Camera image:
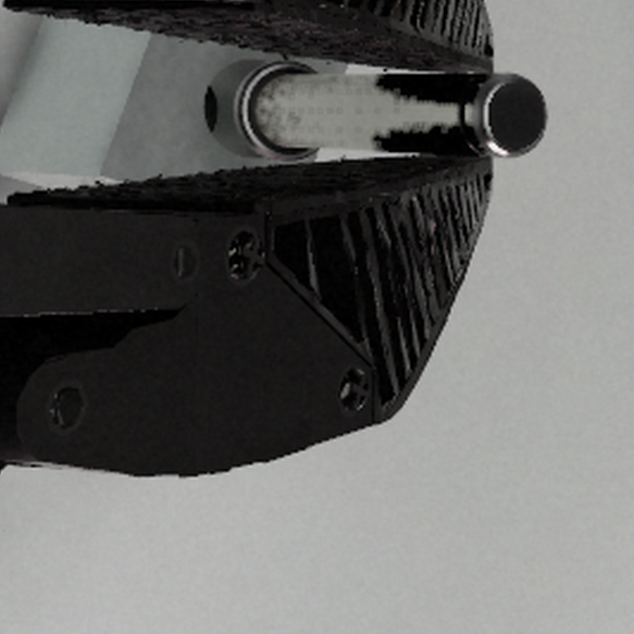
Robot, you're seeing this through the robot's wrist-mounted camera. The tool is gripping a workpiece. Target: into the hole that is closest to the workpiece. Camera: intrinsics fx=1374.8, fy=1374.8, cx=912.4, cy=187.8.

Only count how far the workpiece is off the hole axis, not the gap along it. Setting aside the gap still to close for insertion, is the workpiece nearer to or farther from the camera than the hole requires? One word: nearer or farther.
nearer
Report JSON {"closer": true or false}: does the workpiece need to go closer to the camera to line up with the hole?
{"closer": false}
